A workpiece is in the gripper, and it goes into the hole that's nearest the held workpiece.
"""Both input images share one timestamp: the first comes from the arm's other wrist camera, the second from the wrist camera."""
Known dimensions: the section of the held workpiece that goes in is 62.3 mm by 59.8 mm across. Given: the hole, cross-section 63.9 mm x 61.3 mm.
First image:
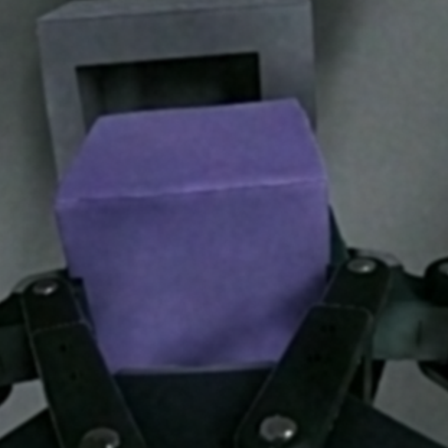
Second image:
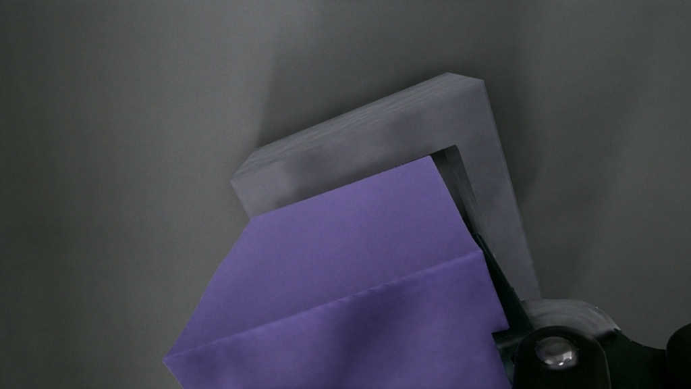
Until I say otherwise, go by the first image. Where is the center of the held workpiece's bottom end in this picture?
(204, 191)
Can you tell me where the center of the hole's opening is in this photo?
(174, 143)
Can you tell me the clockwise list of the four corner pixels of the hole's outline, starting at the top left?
(74, 62), (258, 51), (268, 215), (97, 220)
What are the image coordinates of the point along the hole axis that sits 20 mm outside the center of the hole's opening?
(166, 165)
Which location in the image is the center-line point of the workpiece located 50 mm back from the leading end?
(204, 278)
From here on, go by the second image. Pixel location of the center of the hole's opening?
(402, 244)
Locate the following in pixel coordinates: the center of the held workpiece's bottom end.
(371, 265)
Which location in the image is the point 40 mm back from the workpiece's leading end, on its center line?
(369, 349)
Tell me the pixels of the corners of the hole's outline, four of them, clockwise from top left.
(295, 205), (461, 142), (503, 282), (355, 332)
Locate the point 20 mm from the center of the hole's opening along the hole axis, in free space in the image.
(411, 270)
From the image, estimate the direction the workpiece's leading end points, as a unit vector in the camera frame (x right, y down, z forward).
[0.07, -0.34, 0.94]
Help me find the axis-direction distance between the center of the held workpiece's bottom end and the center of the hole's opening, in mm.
22.4 mm
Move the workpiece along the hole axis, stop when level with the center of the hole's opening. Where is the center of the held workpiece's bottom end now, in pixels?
(366, 236)
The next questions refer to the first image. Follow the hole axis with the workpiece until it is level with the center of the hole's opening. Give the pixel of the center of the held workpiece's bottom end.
(209, 164)
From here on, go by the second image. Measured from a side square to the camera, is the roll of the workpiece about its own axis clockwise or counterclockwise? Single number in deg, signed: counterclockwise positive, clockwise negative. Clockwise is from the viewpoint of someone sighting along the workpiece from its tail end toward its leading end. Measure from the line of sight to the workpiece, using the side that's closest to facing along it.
21
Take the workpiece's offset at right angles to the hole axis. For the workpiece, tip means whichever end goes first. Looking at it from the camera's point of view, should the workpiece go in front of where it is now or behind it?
behind
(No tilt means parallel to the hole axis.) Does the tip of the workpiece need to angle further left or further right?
Further left
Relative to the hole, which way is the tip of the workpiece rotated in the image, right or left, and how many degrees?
Right, 5 degrees
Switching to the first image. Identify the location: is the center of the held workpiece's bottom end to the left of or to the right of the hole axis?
right
